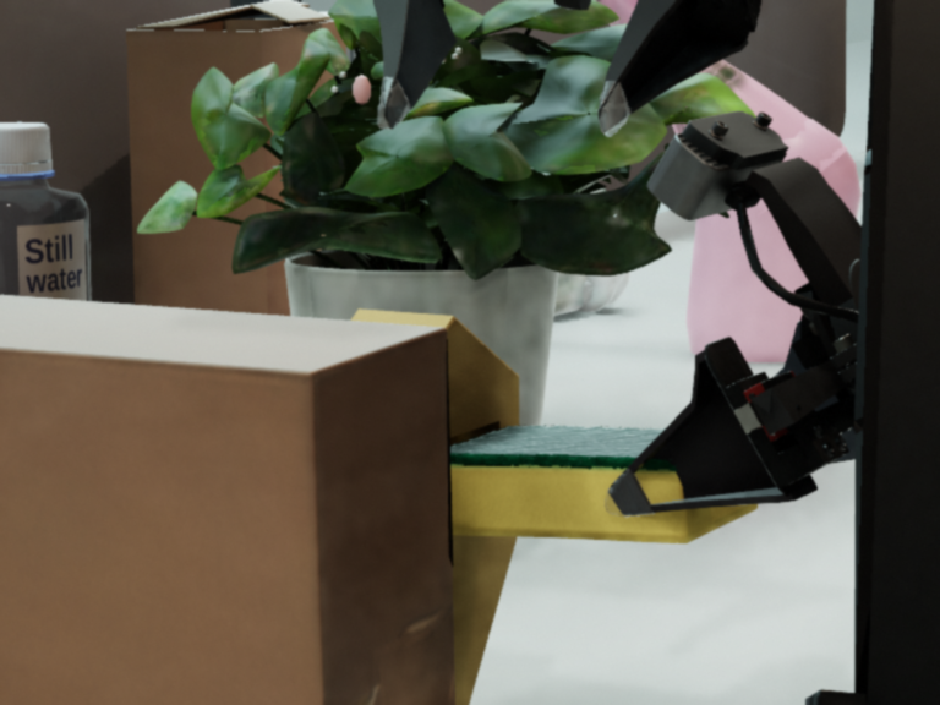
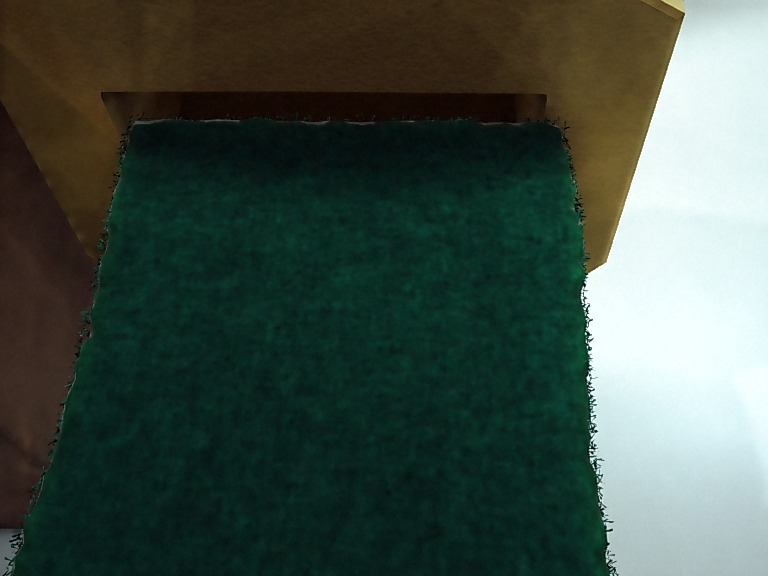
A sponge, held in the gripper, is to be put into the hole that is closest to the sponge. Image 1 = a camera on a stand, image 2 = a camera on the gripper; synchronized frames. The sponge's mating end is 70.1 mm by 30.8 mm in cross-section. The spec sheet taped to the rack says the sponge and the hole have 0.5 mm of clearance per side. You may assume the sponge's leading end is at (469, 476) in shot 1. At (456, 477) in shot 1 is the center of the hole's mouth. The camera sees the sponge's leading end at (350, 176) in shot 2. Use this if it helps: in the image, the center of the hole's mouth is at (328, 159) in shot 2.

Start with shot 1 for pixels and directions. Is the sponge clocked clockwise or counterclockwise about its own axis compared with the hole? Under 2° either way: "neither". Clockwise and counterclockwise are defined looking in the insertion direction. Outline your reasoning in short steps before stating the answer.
Across its leading end, its midline runs from (467, 436) to (472, 516)
Matched to the hole, that would run from (467, 437) to (472, 516)
So it's rolled about 1° clockwise
Answer: neither
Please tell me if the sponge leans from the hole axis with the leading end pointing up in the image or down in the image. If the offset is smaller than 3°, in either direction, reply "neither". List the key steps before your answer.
Leading end at (469, 476)
50 mm back along its center line: (591, 480)
If it were straight, that would be at (590, 489)
The difference has a component of 9.1 px up in the image
At about 2.74 px/mm, that's 9.1 / 2.74 = 3.3 mm
Its back end leans asin(3.3 / 50) = 4° that way, so its leading end points down in the image
Answer: Down
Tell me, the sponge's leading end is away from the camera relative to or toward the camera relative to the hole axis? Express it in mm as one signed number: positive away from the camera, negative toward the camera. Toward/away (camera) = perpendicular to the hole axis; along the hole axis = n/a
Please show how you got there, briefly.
Shot 1: leading end at (469, 476), hole at (456, 477)
Shot 2: leading end at (350, 176), hole at (328, 159)
Let g be the gap along the axis, d the offset away from shot 1's camera, and s the offset downward in shot 1
s ≈ -0.9 mm
In shot 1 it looks 5.1 mm out along the axis: 0.88 g + 0.47 d = 5.1
In shot 2 it looks 3.9 mm across the axis (right is positive): 1.0 d - 0.07 s = 3.9
Solving: g = 3.7 mm, d = 3.8 mm
Answer: 3.8
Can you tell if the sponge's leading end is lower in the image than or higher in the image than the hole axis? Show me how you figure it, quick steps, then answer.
Leading end at (469, 476), hole at (456, 477)
Gap along the axis ≈ 3.7 mm
Pushed straight in, it lands at (461, 475)
Its miss has a component of 2.3 px up in the image
Scale that way ≈ 2.68 px/mm
Offset = 2.3 / 2.68 = 0.9 mm
Answer: Higher
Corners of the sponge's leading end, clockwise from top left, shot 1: (423, 451), (508, 423), (512, 500), (428, 533)
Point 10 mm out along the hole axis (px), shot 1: (479, 480)
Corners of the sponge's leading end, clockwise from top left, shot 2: (128, 107), (566, 109), (541, 236), (169, 232)
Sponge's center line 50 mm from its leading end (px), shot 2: (330, 443)
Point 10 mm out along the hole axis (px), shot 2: (324, 204)
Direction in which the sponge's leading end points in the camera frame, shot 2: [0.03, -0.80, 0.60]
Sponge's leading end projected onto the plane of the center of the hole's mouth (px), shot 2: (351, 159)
